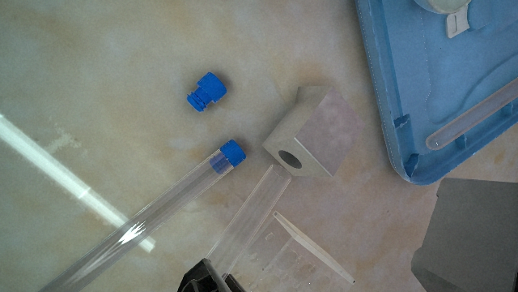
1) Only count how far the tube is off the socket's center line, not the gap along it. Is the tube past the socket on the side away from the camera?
Yes
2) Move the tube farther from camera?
No
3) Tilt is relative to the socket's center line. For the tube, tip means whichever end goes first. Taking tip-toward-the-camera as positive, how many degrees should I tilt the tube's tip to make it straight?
3 degrees
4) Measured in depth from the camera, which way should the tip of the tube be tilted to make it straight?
Toward the camera
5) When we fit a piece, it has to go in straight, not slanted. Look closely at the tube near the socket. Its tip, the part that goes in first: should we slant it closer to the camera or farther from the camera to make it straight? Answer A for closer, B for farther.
A
